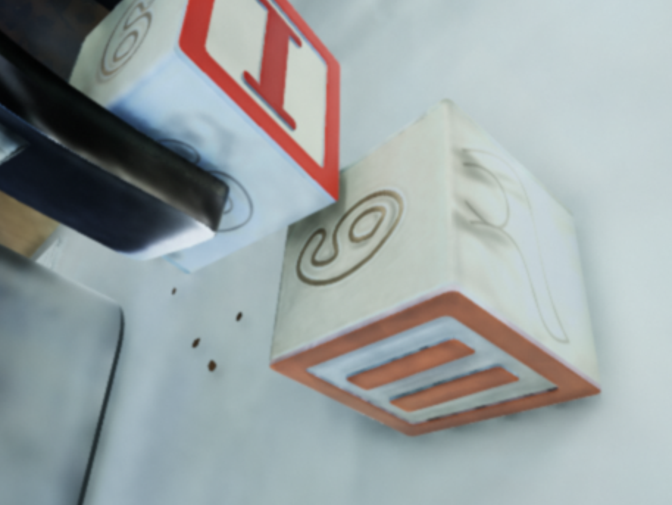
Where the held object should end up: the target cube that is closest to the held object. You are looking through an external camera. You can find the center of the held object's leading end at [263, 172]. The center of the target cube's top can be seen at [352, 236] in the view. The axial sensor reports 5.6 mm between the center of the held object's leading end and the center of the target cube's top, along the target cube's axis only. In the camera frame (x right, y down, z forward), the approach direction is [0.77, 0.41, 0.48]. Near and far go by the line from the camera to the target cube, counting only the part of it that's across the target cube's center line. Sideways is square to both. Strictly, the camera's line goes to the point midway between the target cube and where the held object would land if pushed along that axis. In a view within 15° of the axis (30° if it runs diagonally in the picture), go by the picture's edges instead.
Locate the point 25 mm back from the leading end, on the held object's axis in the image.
[144, 68]
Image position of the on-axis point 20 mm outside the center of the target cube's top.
[236, 154]
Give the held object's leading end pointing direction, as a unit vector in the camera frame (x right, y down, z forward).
[0.68, 0.43, 0.59]
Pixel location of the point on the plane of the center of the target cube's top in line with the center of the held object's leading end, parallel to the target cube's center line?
[289, 190]
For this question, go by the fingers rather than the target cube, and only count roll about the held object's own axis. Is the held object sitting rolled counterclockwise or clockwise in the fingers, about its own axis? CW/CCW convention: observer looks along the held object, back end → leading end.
Counterclockwise
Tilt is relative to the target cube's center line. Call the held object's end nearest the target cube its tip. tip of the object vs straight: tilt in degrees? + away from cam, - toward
+7°
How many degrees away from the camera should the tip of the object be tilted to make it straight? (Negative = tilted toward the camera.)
-7°
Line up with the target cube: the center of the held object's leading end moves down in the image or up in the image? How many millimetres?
Down, 0.1 mm
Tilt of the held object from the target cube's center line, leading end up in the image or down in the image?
Down
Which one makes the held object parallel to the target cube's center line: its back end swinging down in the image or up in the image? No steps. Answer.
Down
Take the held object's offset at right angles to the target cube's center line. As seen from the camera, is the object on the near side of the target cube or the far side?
far
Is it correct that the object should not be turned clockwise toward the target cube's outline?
No
